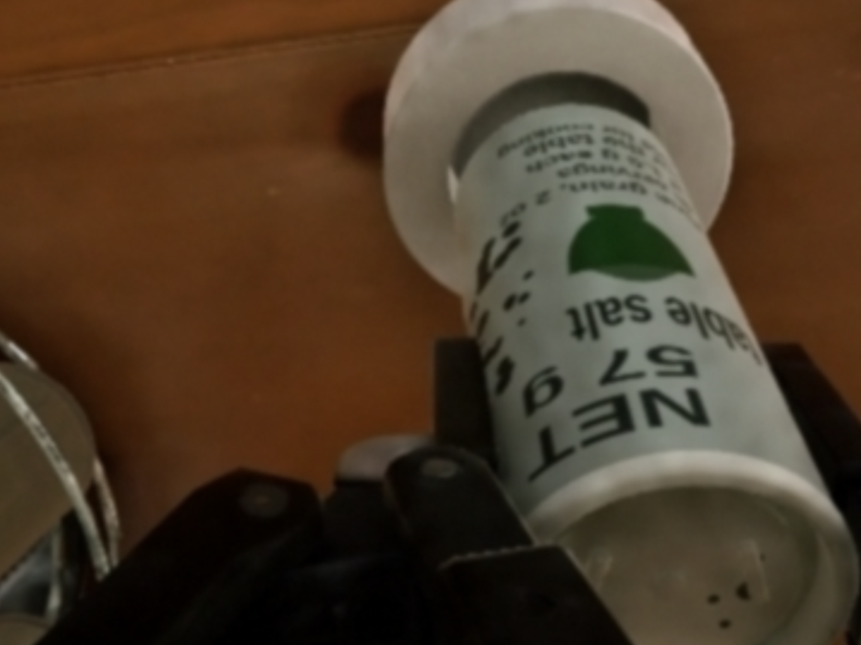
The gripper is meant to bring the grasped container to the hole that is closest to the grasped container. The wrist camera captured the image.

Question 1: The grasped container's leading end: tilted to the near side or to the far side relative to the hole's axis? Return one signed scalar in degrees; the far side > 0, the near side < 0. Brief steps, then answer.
Leading end at (565, 204)
50 mm back along its center line: (607, 367)
If it were straight, that would be at (609, 368)
The difference has a component of 1.9 px to the near side
At about 5.39 px/mm, that's 1.9 / 5.39 = 0.4 mm
Its tail end leans asin(0.4 / 50) = 0° that way
Answer: 0

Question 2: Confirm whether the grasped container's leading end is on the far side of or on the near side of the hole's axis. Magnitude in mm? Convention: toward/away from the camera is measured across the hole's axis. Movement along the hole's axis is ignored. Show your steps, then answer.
Leading end at (565, 204), hole at (558, 173)
Gap along the axis ≈ 15.8 mm
Pushed straight in, it lands at (554, 166)
Its miss has a component of 8.2 px to the near side
Scale that way ≈ 4.51 px/mm
Offset = 8.2 / 4.51 = 1.8 mm
Answer: 1.8 mm to the near side
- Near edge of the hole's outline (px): (531, 75)
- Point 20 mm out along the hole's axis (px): (571, 224)
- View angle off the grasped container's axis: 29 degrees
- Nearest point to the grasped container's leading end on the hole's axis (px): (568, 212)
